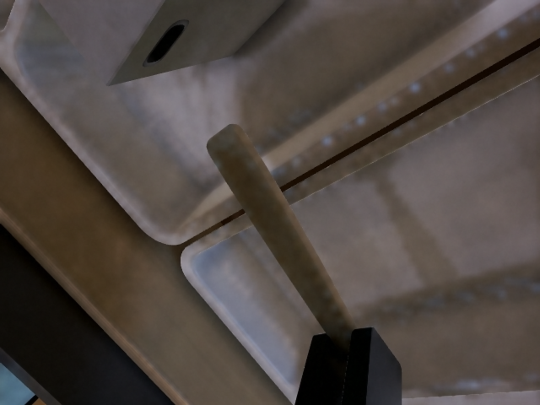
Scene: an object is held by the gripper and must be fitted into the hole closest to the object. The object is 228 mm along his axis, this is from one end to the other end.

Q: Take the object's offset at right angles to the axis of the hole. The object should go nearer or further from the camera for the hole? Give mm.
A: Further, 9 mm.

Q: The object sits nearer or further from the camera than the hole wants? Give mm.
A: Nearer, 9 mm.

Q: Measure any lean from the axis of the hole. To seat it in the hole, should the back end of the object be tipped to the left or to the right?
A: right

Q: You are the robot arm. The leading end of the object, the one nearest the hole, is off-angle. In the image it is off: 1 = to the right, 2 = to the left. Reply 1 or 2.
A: 1

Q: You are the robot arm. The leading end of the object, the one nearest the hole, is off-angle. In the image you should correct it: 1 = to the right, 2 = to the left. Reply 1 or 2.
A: 2

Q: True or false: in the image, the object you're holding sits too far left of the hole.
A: True

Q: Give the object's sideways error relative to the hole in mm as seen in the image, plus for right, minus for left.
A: -2 mm

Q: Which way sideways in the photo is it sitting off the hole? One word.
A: left

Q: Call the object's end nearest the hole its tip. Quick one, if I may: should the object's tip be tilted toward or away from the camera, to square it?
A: Toward
